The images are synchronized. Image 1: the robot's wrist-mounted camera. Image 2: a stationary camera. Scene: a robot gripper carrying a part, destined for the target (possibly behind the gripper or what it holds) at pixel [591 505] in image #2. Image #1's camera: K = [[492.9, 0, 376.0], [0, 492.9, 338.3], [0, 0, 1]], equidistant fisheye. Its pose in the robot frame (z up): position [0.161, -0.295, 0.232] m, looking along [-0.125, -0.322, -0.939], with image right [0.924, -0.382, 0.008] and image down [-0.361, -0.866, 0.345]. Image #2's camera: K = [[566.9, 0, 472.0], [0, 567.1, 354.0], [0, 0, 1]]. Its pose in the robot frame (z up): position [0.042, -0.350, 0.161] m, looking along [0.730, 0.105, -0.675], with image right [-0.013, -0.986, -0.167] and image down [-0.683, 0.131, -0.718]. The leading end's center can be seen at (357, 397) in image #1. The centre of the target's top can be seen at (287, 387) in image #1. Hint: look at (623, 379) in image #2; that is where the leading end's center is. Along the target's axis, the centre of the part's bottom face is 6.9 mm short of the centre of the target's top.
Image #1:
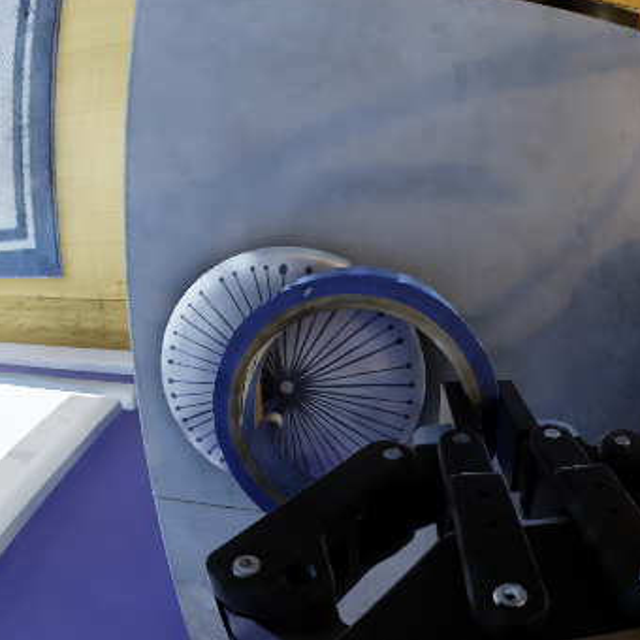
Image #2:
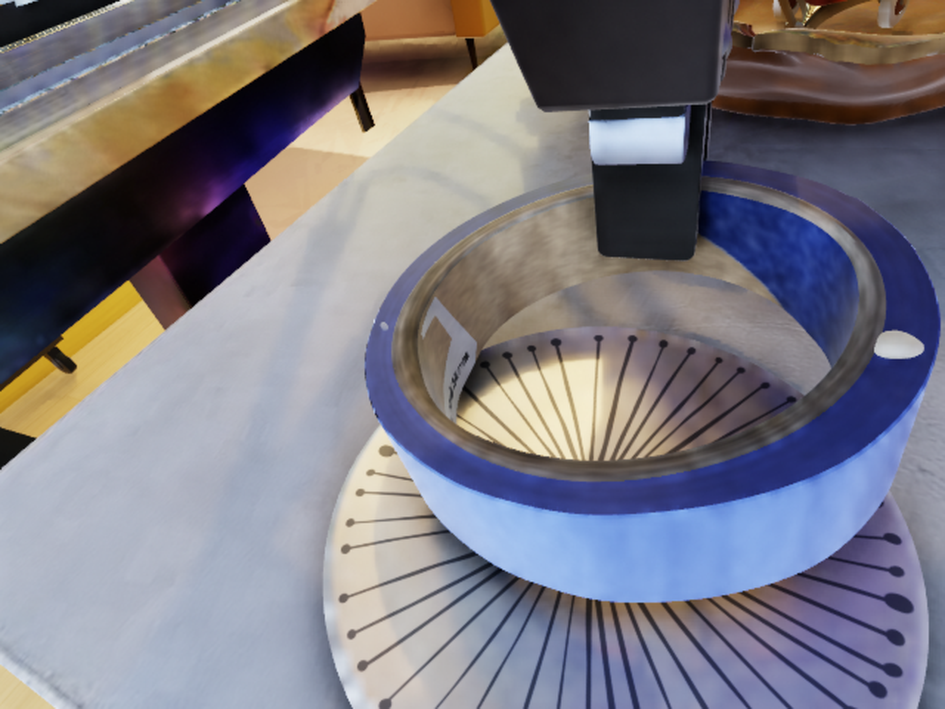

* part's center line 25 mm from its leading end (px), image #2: (610, 283)
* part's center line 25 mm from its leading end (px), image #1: (354, 426)
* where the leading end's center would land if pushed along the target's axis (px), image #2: (623, 401)
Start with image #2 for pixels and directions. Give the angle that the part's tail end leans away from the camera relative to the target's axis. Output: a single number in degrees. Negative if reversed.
1
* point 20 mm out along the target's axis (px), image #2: (587, 439)
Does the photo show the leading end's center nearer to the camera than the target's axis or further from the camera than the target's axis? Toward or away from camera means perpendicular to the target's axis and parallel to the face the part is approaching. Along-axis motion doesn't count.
further
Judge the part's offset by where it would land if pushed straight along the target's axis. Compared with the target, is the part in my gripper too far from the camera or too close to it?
It's too far from the camera.
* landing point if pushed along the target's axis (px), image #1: (358, 389)
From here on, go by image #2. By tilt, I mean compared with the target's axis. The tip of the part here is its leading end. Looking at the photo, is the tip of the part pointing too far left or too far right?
It's pointing too far right.
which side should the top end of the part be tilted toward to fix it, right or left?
right
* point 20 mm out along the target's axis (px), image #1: (278, 412)
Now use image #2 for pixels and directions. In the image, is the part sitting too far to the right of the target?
Yes
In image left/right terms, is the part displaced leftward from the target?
No
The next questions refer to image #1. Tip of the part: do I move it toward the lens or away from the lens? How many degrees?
Toward the lens, 6°
